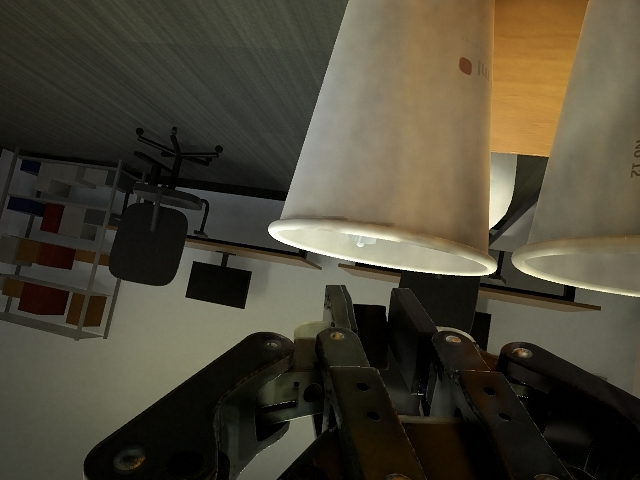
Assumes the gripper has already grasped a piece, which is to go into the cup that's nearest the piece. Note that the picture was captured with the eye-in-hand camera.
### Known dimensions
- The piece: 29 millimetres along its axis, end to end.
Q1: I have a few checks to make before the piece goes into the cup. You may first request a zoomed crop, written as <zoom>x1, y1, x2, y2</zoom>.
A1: <zoom>190, 120, 550, 480</zoom>
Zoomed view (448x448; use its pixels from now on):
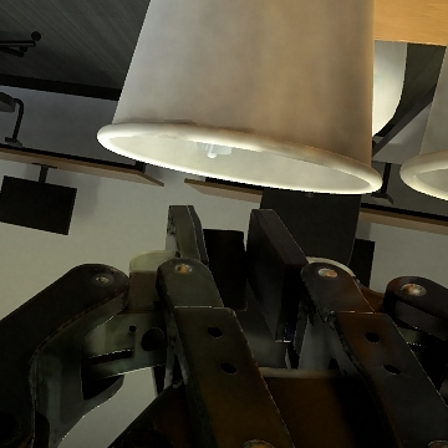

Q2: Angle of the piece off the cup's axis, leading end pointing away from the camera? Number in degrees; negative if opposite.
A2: 1

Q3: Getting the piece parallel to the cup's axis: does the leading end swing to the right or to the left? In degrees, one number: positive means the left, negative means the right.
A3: -8

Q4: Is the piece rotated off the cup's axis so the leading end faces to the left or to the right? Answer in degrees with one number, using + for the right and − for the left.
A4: -8

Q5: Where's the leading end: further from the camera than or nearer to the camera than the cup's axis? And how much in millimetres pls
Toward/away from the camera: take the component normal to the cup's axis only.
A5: Hard to tell from this view: probably between 14.0 mm nearer and 0.0 mm. I'd look again from closer, or from another side.
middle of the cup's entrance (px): (234, 167)
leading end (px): (218, 229)
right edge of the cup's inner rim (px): (369, 190)
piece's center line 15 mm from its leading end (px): (216, 279)
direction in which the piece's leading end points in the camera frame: [0.05, -0.99, 0.16]
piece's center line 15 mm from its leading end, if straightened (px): (209, 278)
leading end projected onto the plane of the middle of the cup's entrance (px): (229, 165)
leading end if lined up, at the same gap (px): (223, 230)
